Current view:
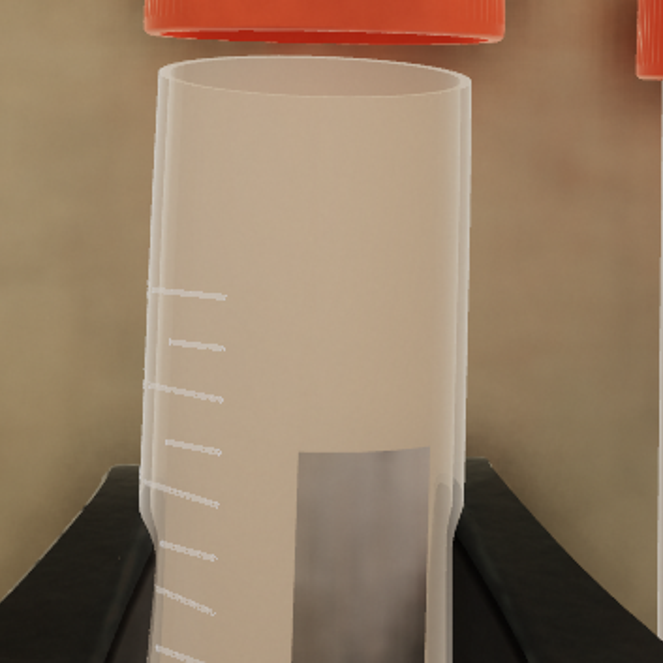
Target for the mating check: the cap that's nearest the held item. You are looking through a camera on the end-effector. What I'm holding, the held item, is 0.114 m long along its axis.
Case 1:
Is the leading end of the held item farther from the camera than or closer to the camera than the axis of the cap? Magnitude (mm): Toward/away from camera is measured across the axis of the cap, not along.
Unclear from this view: probably between 13.0 mm closer and 7.0 mm farther. I'd look again from closer, or from another side.
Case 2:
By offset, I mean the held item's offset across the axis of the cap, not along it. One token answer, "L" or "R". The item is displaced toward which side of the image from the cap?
L
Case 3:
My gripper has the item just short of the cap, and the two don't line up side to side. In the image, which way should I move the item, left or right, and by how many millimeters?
Right, 0.8 mm
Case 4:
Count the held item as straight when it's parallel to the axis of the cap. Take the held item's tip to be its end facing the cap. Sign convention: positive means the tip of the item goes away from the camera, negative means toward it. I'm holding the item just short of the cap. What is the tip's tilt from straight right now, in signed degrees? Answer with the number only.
7.3
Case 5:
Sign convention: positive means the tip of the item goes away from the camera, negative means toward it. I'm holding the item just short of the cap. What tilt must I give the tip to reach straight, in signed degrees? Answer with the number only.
-7.3
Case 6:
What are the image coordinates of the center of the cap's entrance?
(323, 37)
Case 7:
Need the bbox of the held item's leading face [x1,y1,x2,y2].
[160, 55, 470, 97]
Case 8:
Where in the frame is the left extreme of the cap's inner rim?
(159, 34)
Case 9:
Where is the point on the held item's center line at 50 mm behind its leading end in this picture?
(297, 630)
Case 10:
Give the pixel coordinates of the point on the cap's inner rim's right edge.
(488, 41)
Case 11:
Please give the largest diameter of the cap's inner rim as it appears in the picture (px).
330 px
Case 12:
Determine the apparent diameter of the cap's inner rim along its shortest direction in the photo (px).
13 px
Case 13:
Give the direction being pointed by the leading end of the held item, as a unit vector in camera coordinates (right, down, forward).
[0.03, -0.99, 0.14]
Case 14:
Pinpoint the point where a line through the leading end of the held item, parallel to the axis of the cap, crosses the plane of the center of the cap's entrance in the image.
(315, 36)
